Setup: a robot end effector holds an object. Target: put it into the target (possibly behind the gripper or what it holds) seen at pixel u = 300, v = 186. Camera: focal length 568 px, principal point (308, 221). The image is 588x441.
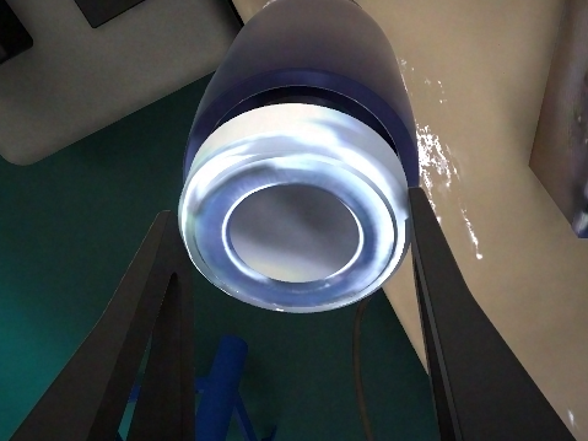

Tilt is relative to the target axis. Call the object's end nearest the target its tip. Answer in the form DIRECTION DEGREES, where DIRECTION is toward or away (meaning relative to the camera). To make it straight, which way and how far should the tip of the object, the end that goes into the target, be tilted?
away 10
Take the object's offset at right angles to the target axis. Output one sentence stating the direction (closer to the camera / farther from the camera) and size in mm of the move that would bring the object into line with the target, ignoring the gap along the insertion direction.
Move it 3.9 mm farther from the camera.
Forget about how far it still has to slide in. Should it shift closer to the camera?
No
